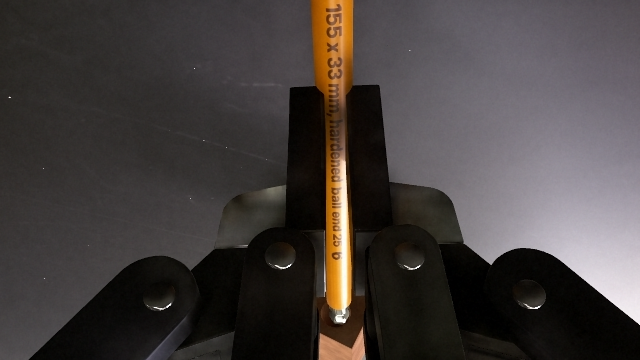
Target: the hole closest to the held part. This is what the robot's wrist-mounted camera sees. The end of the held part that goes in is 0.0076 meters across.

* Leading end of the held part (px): [339, 316]
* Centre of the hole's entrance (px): [335, 312]
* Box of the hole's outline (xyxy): [320, 298, 350, 327]
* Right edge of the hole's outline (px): [350, 311]
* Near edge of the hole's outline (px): [336, 327]
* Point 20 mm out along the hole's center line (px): [334, 291]
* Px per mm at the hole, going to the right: 2.9
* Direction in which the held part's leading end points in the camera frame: [0.03, 0.63, 0.78]
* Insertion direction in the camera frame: [0.04, 0.52, 0.85]
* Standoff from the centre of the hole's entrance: 17 mm
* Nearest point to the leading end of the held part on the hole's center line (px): [334, 294]
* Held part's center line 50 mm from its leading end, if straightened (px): [335, 249]
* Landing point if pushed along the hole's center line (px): [340, 334]
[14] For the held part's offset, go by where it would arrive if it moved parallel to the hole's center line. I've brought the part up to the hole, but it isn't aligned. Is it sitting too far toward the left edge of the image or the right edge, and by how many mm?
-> The right edge, 1 mm
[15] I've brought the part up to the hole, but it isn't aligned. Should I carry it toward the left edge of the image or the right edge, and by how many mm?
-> The left edge, 1 mm
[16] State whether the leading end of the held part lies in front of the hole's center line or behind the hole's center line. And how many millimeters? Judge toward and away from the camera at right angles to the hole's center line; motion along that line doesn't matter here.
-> In front, 8 mm
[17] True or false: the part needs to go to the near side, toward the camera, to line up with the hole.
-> False
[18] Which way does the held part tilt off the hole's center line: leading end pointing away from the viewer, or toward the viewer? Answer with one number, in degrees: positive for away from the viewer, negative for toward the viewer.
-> -7.4
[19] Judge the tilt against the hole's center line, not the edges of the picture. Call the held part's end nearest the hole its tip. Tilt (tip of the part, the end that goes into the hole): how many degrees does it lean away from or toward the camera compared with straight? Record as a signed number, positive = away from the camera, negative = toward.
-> -7.4°
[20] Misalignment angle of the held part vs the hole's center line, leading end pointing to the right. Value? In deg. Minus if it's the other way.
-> -1.1
